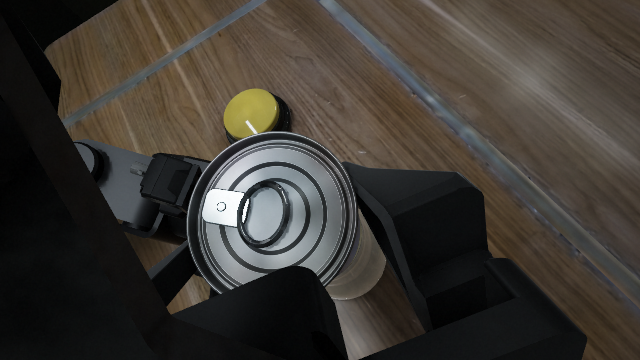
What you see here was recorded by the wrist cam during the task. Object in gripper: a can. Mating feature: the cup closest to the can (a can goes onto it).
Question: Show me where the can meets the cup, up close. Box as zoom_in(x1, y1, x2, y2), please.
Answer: zoom_in(220, 130, 400, 310)
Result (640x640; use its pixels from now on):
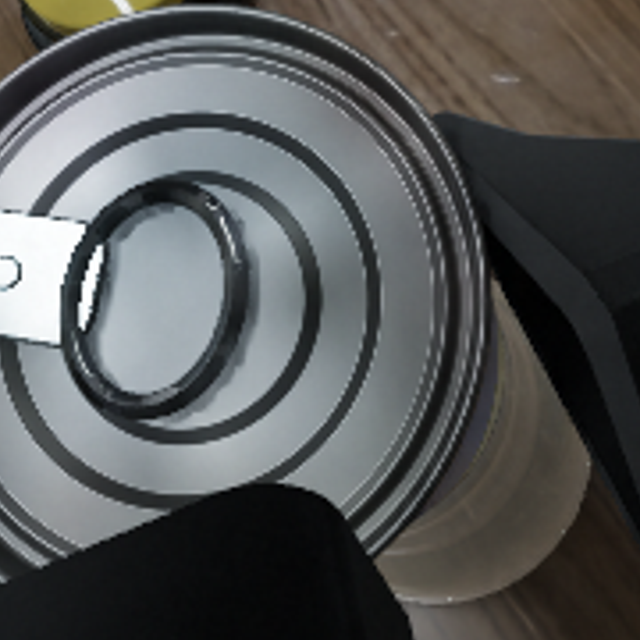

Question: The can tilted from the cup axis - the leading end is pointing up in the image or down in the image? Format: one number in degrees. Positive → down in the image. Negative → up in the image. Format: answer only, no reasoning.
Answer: -6

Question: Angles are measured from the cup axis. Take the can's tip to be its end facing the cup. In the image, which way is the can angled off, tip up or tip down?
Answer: Tip up

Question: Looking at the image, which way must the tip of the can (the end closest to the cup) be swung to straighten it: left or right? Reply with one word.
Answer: right

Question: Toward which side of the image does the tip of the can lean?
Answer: Left
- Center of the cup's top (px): [359, 377]
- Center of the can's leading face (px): [341, 363]
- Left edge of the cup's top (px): [219, 382]
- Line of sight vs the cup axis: 15 degrees
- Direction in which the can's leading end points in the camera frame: [0.16, 0.24, 0.96]

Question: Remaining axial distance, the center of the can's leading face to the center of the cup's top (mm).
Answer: Can't tell exactly from nearly end-on: probably 0 to 17 mm. A look from the side would settle it.
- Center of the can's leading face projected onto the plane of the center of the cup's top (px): [348, 369]
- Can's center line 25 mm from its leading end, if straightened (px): [310, 339]
